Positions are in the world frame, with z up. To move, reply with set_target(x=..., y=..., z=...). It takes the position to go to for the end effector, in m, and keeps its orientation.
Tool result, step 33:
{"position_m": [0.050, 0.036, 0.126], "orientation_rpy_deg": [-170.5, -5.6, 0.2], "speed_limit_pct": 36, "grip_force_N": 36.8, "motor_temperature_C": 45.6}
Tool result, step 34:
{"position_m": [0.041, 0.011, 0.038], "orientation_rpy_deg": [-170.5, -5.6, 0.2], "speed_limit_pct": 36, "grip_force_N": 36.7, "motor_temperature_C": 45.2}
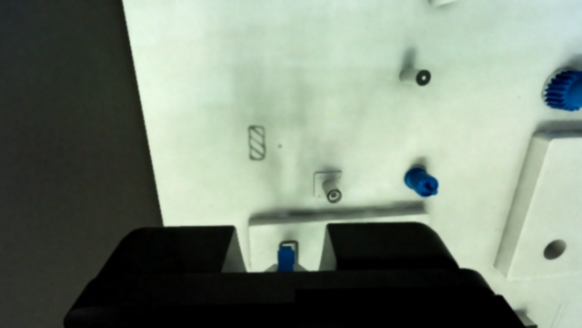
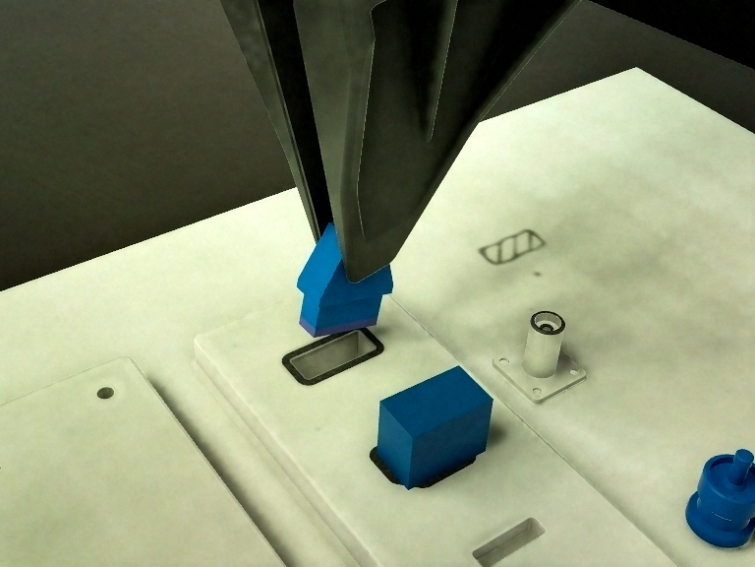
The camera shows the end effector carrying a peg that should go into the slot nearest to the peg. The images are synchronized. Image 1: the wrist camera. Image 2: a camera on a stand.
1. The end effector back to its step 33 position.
set_target(x=0.050, y=0.036, z=0.126)
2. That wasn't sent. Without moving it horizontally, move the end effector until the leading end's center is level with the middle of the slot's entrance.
set_target(x=0.041, y=0.011, z=0.032)
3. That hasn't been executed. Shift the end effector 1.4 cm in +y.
set_target(x=0.041, y=0.025, z=0.038)
